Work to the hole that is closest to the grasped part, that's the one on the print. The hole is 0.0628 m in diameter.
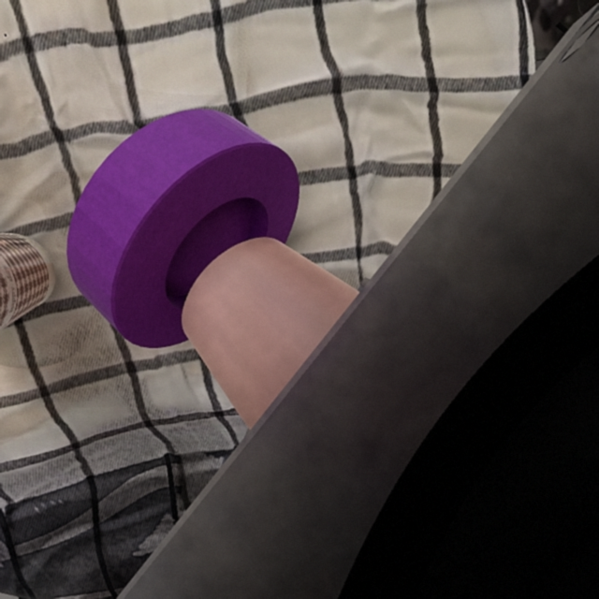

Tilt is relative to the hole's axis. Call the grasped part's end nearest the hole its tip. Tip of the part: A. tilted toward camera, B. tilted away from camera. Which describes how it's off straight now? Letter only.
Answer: B
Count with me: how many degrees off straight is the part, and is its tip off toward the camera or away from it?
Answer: 8 degrees, away from the camera.
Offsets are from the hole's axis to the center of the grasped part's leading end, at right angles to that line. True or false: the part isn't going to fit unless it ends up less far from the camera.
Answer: False
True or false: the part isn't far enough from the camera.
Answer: True
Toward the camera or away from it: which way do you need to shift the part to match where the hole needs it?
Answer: Away
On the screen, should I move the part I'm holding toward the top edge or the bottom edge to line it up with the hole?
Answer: top
